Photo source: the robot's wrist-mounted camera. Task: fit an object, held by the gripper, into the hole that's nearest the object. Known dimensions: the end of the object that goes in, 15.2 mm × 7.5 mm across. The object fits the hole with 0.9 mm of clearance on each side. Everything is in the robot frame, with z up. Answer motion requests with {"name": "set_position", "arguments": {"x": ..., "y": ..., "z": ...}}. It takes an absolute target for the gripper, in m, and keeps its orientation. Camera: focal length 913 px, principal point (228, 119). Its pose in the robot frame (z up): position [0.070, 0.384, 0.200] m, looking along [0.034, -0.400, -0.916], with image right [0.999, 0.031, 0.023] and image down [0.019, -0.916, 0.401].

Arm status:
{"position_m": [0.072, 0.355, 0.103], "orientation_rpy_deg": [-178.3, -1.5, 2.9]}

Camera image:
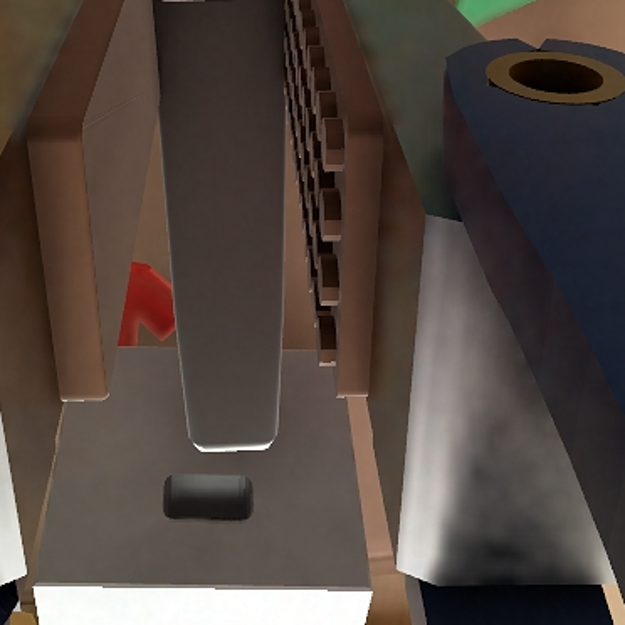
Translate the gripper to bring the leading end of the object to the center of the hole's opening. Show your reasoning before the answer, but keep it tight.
Now at [0.072, 0.355, 0.103]
Move by [-0.004, -0.023, -0.009]
x: 0.072 - 0.004 = 0.068
y: 0.355 - 0.023 = 0.332
z: 0.103 - 0.009 = 0.094
=> {"name": "set_position", "arguments": {"x": 0.068, "y": 0.332, "z": 0.094}}

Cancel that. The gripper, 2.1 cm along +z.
{"name": "set_position", "arguments": {"x": 0.072, "y": 0.355, "z": 0.124}}
